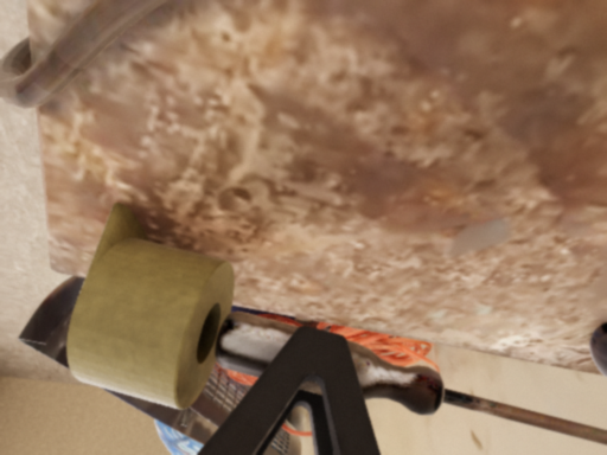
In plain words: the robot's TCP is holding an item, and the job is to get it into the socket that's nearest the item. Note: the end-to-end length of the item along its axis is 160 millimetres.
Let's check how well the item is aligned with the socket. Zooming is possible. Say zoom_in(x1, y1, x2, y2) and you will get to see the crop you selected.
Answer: zoom_in(180, 175, 460, 455)
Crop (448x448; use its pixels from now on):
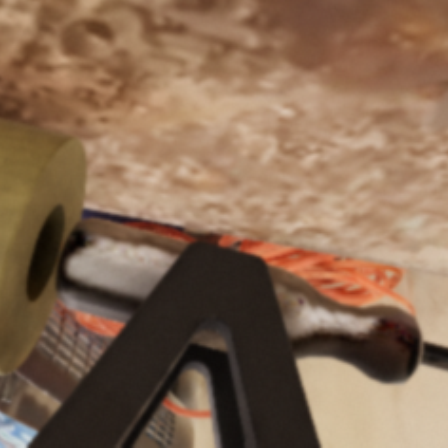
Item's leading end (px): (62, 256)
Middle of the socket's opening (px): (47, 251)
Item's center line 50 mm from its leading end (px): (314, 322)
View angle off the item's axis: 78.5°
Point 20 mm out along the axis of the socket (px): (144, 277)
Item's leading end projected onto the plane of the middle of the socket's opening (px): (44, 251)
